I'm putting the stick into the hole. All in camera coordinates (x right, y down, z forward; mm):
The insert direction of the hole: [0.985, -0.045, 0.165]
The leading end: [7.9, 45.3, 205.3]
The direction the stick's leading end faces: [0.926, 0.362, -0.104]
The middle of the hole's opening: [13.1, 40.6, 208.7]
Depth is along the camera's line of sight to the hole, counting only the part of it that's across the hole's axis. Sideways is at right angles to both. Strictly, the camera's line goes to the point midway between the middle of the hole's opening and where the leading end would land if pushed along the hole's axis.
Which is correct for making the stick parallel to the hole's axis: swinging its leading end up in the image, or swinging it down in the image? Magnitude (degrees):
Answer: Up, 26.7°
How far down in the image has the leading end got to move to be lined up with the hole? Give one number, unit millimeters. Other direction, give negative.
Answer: -4.8
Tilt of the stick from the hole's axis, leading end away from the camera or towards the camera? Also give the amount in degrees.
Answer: Towards, 10.5°
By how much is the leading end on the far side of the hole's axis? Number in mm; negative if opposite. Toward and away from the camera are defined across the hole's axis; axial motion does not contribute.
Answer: -1.4
